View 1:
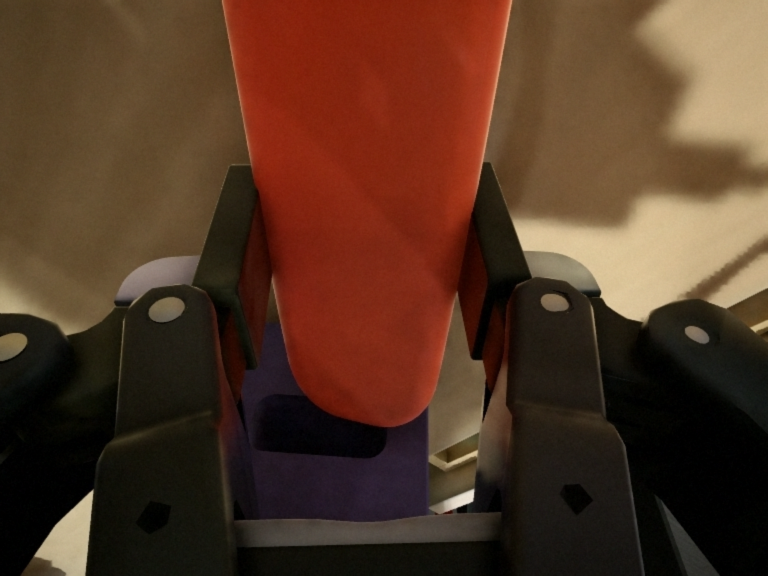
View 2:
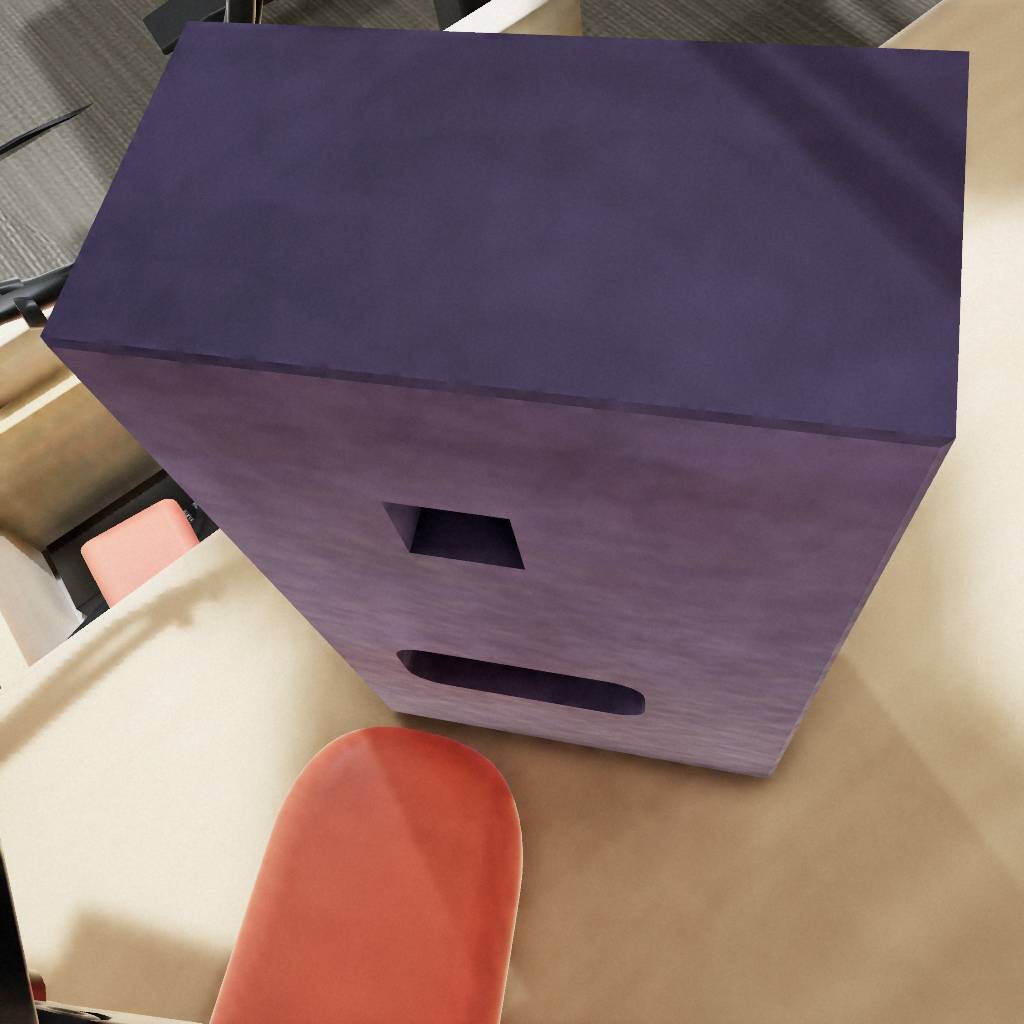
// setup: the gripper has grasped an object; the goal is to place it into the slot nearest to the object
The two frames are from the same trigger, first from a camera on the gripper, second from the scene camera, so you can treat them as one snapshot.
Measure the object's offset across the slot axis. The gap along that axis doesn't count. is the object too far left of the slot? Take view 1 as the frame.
no

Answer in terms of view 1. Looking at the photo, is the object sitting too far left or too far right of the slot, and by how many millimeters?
Too far right, 14 mm

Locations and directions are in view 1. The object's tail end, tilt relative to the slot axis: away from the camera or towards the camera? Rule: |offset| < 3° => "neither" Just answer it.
neither

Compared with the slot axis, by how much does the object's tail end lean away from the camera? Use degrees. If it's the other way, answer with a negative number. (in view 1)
0

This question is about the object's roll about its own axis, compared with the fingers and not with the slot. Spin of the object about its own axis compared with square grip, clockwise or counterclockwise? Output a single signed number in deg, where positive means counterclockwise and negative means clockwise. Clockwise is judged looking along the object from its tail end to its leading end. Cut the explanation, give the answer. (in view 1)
-17

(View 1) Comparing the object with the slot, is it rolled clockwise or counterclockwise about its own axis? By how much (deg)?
clockwise, 11°

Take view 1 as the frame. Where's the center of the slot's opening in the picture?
(319, 424)

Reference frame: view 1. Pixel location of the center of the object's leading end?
(366, 401)

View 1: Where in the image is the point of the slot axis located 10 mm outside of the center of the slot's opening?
(317, 405)

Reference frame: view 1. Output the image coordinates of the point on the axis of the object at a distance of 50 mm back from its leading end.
(367, 269)

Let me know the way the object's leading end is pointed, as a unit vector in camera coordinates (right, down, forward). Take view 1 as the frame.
[-0.03, 0.74, 0.67]

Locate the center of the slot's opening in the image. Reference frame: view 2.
(520, 683)

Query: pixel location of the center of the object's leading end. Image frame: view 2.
(425, 738)

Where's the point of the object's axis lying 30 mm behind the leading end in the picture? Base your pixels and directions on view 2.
(378, 929)

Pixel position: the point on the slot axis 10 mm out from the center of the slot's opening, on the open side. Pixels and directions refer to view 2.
(508, 742)

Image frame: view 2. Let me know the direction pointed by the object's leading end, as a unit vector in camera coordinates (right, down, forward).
[0.20, -0.89, 0.40]

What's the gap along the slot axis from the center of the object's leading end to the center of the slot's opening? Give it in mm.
12 mm

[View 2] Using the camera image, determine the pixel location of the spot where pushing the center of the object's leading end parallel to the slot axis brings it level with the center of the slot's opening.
(441, 671)

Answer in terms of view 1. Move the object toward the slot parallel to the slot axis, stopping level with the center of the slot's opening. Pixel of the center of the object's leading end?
(365, 423)

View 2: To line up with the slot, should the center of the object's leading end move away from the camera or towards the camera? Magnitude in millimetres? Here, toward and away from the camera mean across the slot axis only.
towards, 4 mm

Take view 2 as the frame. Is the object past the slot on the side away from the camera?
Yes
